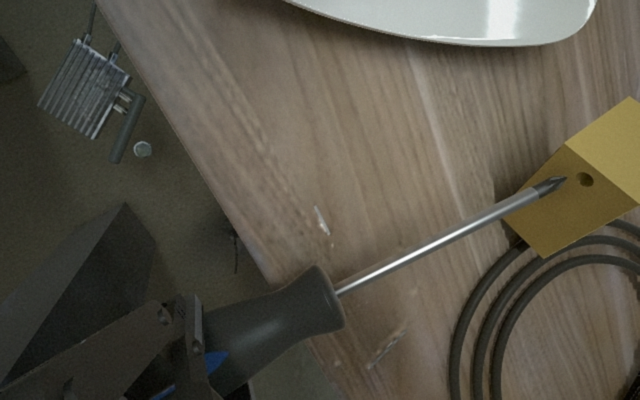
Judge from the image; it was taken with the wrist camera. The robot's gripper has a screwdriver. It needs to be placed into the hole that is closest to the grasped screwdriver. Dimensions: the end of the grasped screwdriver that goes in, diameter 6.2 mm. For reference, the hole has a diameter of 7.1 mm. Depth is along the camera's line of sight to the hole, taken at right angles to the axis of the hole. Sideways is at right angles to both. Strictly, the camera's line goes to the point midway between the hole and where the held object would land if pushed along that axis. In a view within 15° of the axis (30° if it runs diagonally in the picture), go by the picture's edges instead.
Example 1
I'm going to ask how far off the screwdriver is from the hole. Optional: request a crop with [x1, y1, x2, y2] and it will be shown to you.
[510, 140, 620, 250]
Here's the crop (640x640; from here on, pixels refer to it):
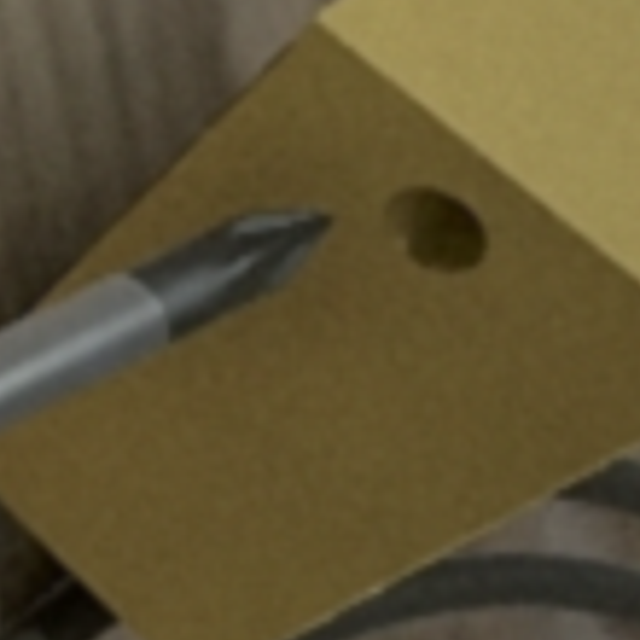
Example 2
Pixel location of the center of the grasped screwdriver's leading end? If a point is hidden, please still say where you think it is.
(326, 218)
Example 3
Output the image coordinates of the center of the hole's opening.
(434, 229)
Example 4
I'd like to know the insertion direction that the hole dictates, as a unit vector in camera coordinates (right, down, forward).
[0.83, -0.52, 0.21]
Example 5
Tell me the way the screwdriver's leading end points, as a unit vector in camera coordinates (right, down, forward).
[0.89, -0.45, 0.00]
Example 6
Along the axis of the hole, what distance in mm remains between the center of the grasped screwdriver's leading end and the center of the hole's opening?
5.1 mm
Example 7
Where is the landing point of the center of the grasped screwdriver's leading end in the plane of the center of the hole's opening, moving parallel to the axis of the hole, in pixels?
(373, 182)
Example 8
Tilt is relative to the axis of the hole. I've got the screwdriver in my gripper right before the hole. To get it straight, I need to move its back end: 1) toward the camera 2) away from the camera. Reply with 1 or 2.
1
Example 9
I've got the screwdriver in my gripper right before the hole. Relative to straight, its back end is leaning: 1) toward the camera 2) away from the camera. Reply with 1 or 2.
2
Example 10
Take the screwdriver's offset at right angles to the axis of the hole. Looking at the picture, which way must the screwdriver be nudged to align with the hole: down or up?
Down
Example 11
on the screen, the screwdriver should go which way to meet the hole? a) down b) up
a
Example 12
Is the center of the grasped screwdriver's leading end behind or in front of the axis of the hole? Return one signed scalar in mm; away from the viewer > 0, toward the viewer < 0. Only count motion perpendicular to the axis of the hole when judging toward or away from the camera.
0.3
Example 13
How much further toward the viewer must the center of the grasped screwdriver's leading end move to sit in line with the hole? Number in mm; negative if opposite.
0.3
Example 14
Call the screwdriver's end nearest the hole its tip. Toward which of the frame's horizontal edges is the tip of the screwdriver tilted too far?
Toward the bottom edge
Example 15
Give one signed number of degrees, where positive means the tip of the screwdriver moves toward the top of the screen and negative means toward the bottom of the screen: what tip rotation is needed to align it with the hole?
10
